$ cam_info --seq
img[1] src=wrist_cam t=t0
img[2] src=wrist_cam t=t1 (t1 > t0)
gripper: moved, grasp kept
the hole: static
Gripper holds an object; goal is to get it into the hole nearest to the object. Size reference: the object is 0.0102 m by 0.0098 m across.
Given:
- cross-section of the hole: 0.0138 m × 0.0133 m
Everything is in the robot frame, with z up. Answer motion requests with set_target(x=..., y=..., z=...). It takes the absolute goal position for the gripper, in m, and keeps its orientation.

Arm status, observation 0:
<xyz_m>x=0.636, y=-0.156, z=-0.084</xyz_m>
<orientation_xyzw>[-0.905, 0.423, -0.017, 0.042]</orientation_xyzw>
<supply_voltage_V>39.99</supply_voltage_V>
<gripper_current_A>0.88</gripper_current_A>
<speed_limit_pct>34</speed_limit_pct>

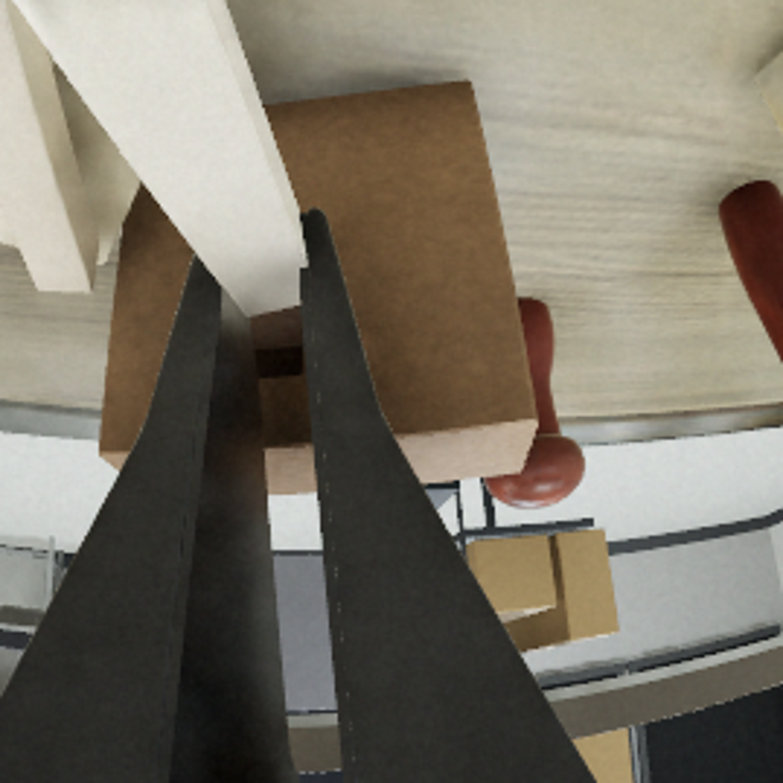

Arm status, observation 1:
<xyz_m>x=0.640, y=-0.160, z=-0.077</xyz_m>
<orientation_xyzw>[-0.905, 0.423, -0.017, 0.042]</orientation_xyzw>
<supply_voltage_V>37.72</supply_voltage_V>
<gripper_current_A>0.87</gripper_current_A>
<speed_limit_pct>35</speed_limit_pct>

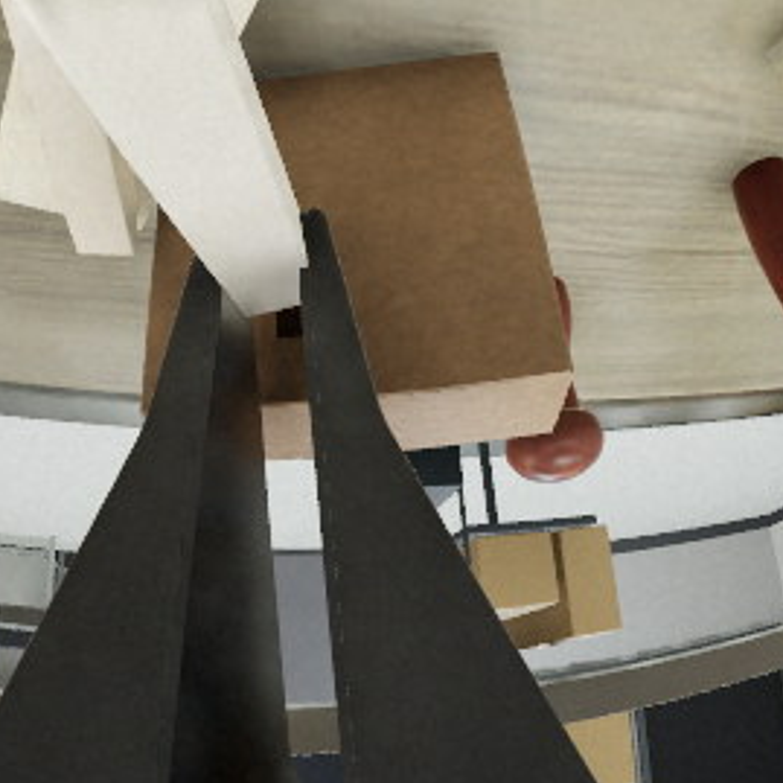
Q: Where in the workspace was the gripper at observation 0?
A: x=0.636, y=-0.156, z=-0.084

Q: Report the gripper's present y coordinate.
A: -0.160

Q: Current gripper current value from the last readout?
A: 0.87 A
